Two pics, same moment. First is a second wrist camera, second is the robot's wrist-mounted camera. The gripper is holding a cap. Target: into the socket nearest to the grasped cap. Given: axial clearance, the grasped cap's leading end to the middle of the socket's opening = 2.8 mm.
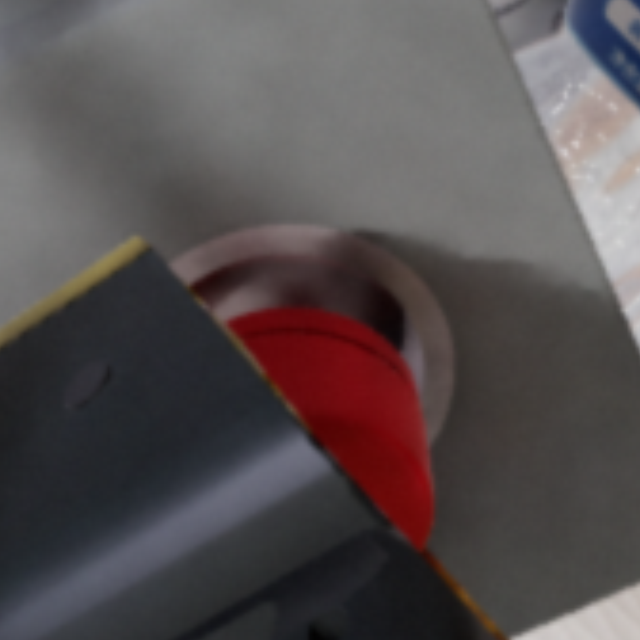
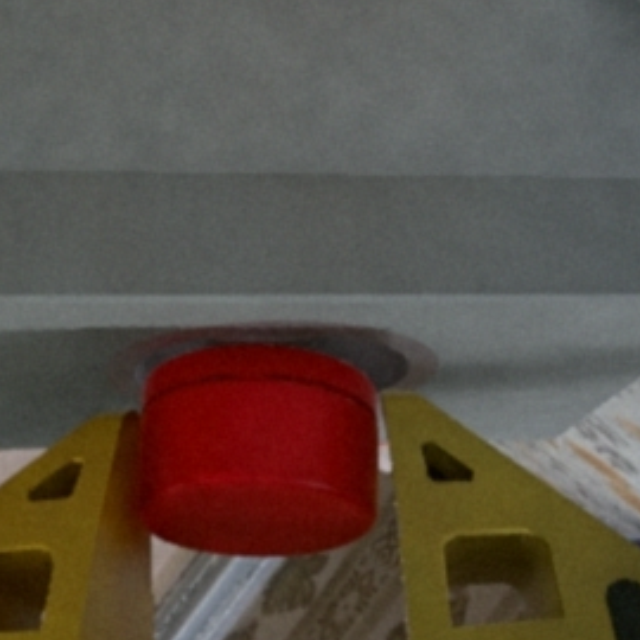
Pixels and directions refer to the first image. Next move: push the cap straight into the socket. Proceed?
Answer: No. Tilt the cap's tail end 8 degrees right and 6 degrees closer to the camera, pivoting on its leading end. Then guide it straight in.
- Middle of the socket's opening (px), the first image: (279, 384)
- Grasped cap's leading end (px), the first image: (291, 406)
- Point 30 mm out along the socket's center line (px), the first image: (322, 566)
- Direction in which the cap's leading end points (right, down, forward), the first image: [0.05, -0.44, 0.90]
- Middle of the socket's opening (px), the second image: (270, 375)
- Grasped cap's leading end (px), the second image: (259, 397)
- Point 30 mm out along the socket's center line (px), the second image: (278, 616)
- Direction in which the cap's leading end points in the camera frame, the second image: [0.00, -0.91, 0.42]
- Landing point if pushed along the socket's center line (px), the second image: (258, 376)
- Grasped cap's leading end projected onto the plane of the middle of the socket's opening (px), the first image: (288, 392)

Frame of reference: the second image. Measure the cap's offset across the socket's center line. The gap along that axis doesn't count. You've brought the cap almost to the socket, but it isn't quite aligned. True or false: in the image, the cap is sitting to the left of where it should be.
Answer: True

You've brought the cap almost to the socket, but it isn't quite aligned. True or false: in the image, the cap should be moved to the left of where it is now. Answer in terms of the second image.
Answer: False
